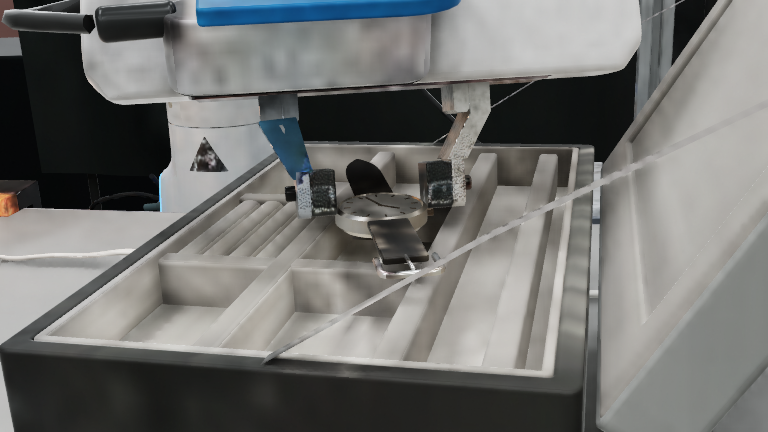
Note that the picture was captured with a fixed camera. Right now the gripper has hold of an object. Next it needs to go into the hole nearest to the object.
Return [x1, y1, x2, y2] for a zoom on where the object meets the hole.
[260, 70, 500, 310]
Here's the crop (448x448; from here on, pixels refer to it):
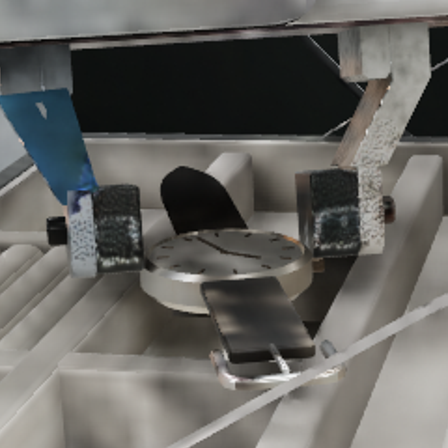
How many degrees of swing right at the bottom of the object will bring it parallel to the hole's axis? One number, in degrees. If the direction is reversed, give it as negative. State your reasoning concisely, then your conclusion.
Bottom at (226, 288)
10 mm back along its center line: (225, 241)
If it were straight, that would be at (224, 241)
The difference has a component of 0.6 px right
At about 4.99 px/mm, that's 0.6 / 4.99 = 0.1 mm
Its upper end leans asin(0.1 / 10) = 1° that way, so its bottom points left
Answer: 1
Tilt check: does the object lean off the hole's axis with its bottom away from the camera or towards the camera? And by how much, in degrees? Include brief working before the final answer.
If it were straight, the object would be seen about 72° from end-on
It's seen about 72° from end-on
Its upper end leans 72 - 72 = 0°
Answer: 0°
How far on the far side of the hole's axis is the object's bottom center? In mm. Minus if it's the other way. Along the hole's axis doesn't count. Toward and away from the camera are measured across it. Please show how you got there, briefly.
Bottom at (226, 288), hole at (227, 296)
Gap along the axis ≈ 2.9 mm
Pushed straight in, it lands at (227, 302)
Its miss has a component of 5.7 px towards the camera
Scale that way ≈ 1.58 px/mm
Offset = 5.7 / 1.58 = 3.6 mm
Answer: -3.6
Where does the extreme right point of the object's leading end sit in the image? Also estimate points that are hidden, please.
(310, 286)
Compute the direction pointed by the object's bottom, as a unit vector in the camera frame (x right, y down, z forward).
[0.03, 0.95, 0.31]
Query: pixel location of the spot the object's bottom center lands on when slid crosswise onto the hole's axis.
(226, 283)
